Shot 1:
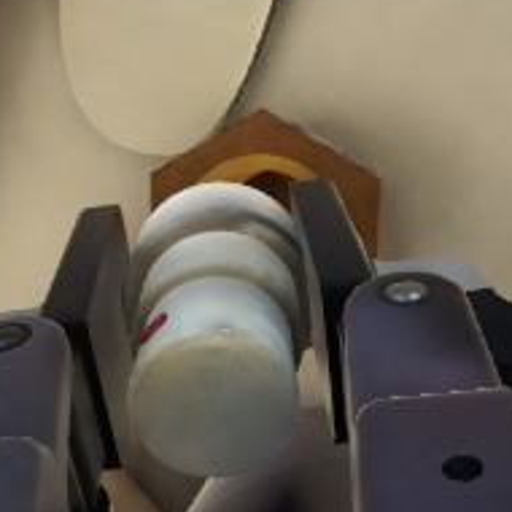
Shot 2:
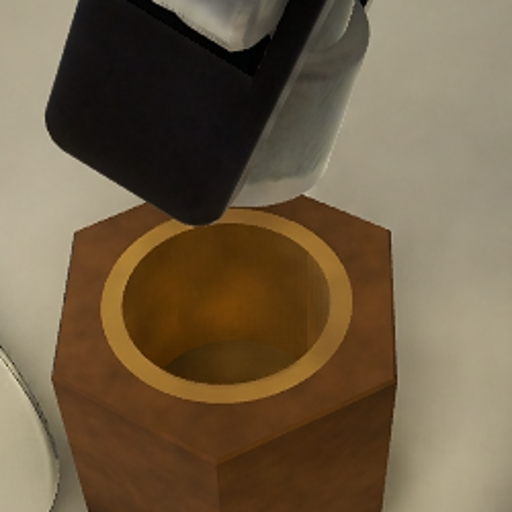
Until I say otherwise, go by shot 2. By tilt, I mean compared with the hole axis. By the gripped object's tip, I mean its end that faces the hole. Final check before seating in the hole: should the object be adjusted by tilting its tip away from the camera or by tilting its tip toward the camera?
It should be adjusted by tilting its tip 5° away from the camera.
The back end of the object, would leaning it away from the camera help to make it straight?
No
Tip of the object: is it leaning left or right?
Left.
